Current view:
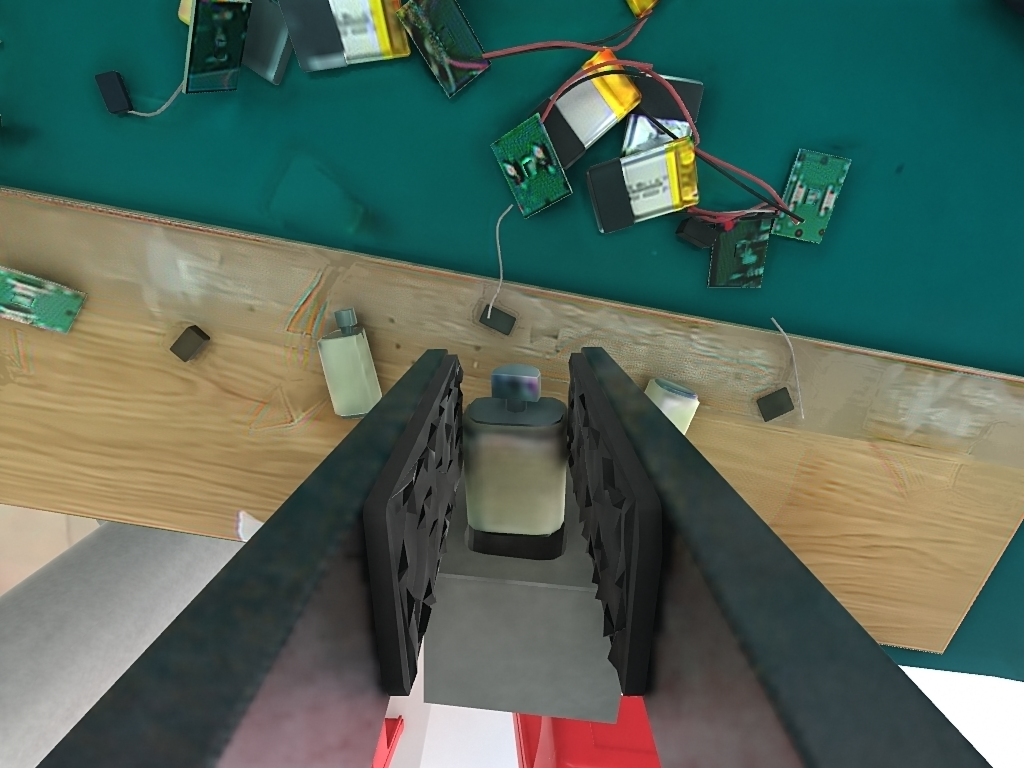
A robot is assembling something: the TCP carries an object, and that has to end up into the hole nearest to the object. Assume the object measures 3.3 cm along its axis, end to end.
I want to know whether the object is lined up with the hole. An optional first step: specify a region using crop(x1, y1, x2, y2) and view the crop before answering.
crop(380, 370, 690, 680)
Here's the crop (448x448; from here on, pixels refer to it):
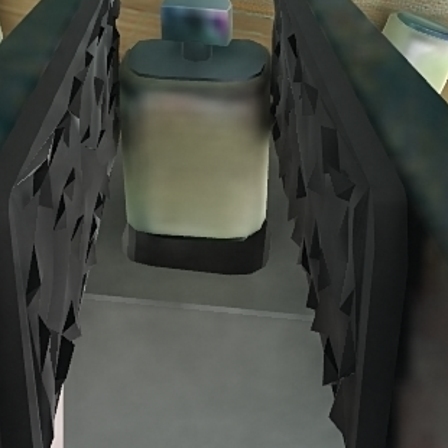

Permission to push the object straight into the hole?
Not yet. Tilt the object's tail end 4° right and 6° away from the camera, pivoting on its leading end. Move the object 2.0 mm toward the camera. Then push it straight in.

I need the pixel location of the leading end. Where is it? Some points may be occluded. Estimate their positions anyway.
[196, 216]

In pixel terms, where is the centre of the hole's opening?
[197, 239]

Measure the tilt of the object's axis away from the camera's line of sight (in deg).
50°

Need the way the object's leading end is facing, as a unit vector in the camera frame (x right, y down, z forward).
[0.01, 0.92, 0.40]

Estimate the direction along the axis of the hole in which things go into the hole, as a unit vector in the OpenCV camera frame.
[-0.06, 0.95, 0.31]

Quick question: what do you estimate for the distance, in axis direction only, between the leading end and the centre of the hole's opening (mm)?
2.5 mm

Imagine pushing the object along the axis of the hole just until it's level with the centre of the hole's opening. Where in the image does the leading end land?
[195, 230]
